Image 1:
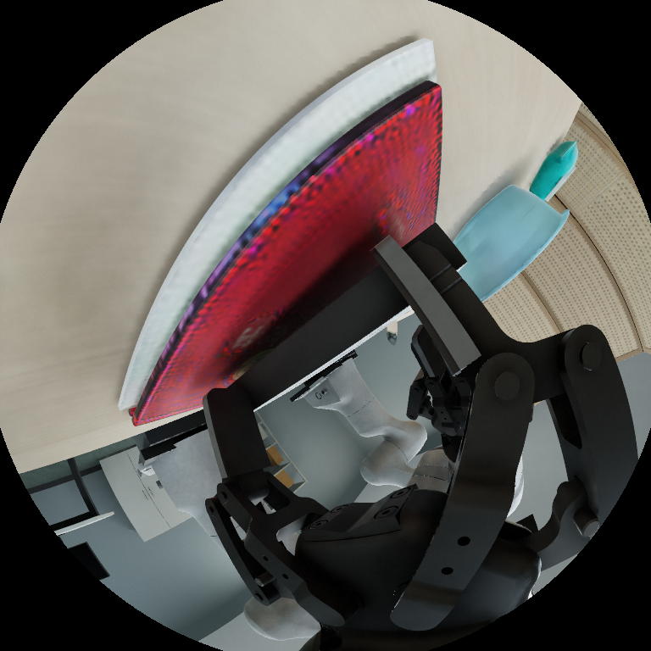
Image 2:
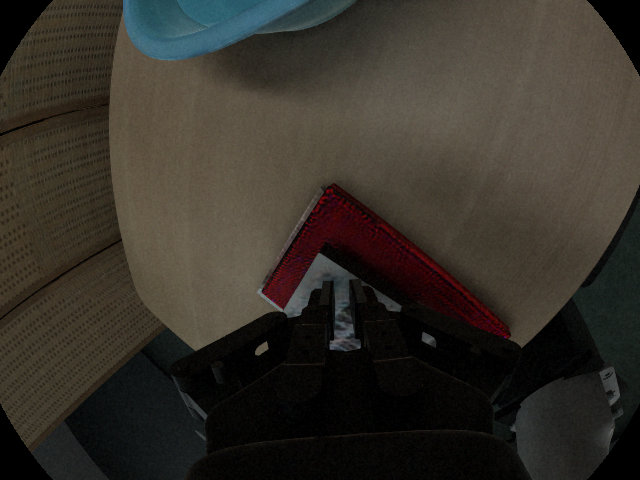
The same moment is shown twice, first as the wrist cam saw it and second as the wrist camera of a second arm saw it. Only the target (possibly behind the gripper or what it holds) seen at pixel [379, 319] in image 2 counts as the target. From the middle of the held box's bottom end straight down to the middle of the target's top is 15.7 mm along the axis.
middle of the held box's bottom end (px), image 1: (329, 329)
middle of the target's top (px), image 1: (303, 317)
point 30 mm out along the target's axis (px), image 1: (332, 357)
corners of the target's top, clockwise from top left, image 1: (443, 82), (436, 239), (268, 385), (133, 428)
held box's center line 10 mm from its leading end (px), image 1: (338, 343)
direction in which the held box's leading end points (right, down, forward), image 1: [-0.55, -0.82, 0.16]
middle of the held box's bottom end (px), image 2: (369, 325)
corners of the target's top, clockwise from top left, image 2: (324, 182), (512, 336), (405, 393), (260, 292)
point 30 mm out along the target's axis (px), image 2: (371, 342)
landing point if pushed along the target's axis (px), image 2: (373, 313)
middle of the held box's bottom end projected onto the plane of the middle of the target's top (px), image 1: (314, 309)
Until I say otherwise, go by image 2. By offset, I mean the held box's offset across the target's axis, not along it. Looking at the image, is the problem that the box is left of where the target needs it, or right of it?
It's left of it.
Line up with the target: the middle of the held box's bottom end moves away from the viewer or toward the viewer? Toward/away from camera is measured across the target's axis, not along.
away
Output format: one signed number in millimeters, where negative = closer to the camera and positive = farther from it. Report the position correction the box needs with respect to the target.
5
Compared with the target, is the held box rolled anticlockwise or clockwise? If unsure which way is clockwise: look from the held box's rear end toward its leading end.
anticlockwise
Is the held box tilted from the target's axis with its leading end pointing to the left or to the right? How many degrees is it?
left, 6°
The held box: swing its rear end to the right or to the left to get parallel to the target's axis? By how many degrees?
left, 6°
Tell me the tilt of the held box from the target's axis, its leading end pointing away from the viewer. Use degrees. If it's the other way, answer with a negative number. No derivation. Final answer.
1
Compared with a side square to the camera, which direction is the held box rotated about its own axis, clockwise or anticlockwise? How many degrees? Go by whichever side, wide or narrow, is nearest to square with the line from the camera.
clockwise, 26°
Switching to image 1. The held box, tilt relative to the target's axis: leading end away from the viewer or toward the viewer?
toward
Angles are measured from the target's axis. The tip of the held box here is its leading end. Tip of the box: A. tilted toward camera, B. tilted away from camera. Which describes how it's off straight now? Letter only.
A
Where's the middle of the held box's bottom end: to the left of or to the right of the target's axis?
right
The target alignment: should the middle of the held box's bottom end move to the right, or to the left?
left
